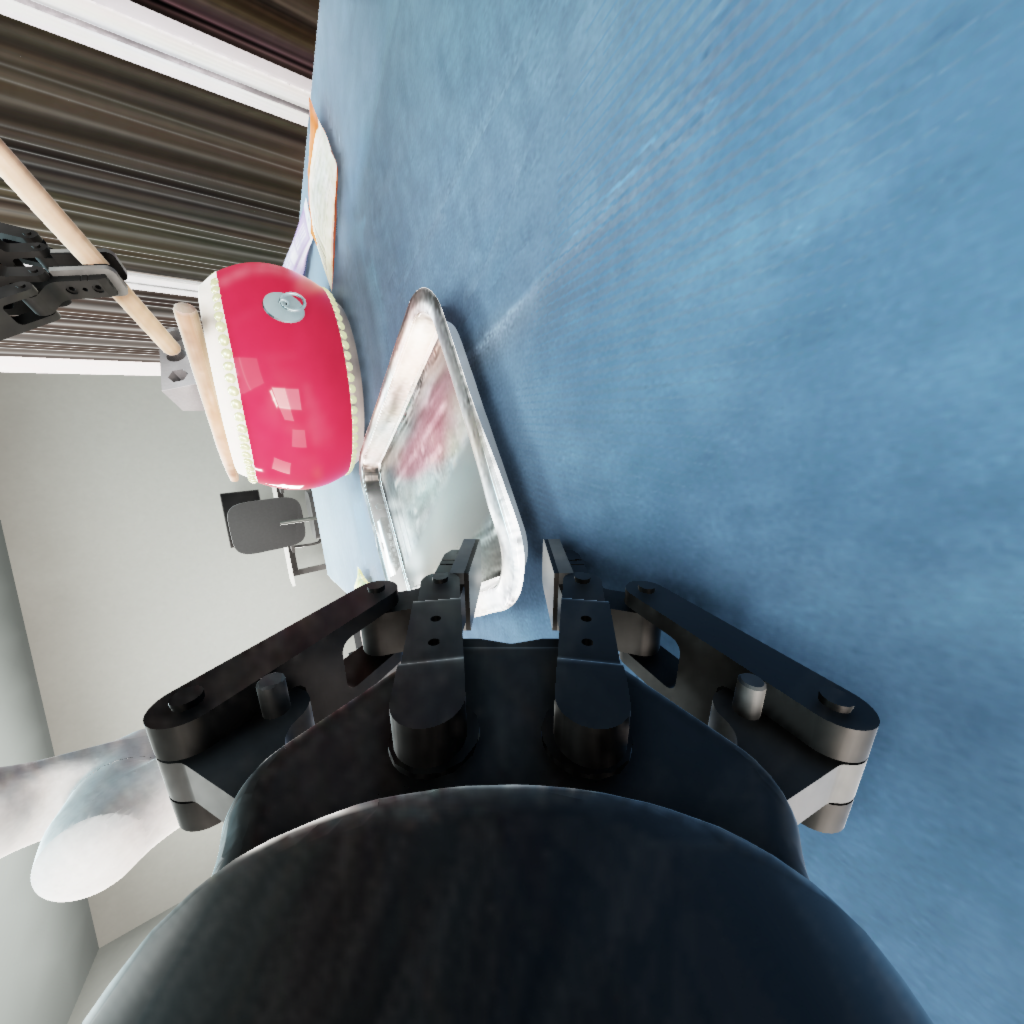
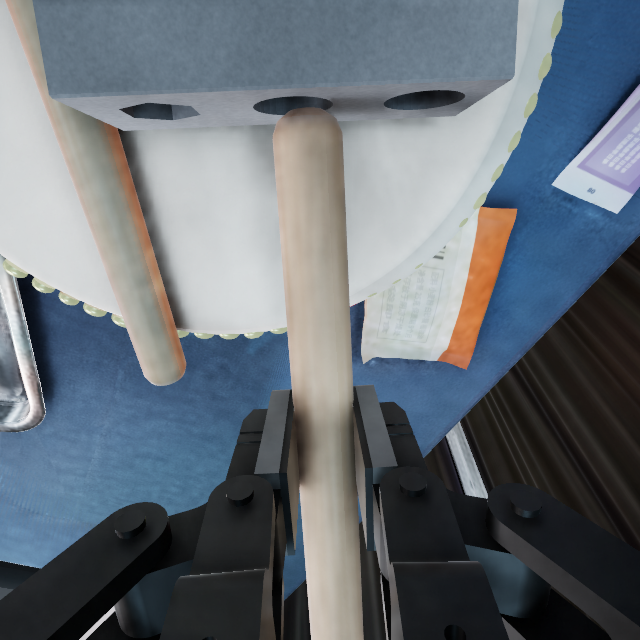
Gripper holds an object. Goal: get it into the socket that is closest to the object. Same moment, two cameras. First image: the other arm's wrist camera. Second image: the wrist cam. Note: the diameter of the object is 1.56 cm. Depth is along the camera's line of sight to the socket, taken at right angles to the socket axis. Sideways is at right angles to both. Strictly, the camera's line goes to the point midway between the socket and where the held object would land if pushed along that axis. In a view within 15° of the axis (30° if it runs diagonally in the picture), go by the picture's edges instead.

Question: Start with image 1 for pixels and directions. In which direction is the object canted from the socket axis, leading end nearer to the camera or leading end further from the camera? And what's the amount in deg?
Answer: nearer, 1°

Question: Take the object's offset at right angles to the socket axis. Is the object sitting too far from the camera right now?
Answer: Yes

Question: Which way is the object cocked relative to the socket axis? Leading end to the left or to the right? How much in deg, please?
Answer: 0°
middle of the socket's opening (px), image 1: (176, 355)
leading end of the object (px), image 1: (175, 352)
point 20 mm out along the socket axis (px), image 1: (161, 338)
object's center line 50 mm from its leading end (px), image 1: (134, 306)
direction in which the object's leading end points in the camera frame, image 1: [-0.09, 0.43, 0.90]
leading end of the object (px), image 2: (306, 111)
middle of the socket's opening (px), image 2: (293, 106)
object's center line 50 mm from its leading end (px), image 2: (319, 329)
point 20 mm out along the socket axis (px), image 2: (298, 200)
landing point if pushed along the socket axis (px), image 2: (305, 105)
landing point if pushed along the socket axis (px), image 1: (175, 353)

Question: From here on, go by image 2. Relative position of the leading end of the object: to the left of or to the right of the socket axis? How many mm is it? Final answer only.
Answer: right, 3 mm
